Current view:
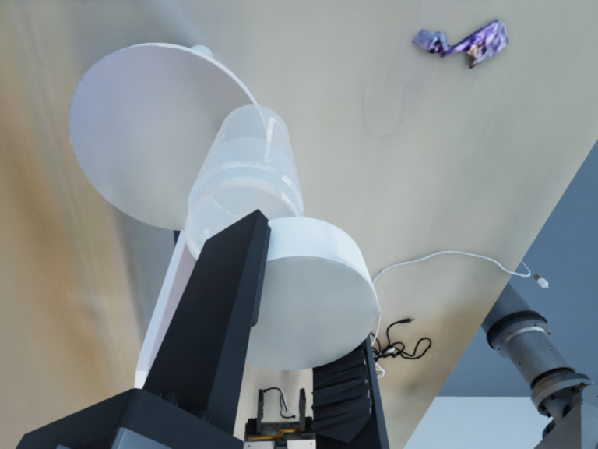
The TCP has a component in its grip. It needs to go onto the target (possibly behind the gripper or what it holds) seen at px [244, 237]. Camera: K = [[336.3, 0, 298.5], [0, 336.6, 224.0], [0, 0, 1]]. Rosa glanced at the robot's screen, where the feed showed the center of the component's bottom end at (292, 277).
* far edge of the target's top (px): (246, 281)
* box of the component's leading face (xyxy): [219, 216, 363, 326]
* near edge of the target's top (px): (242, 184)
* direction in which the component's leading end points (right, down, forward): [-0.08, -0.54, 0.84]
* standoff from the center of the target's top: 32.8 mm
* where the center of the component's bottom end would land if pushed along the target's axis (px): (289, 238)

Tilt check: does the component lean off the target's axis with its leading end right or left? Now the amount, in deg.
left, 0.5°
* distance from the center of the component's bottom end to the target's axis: 24.7 mm
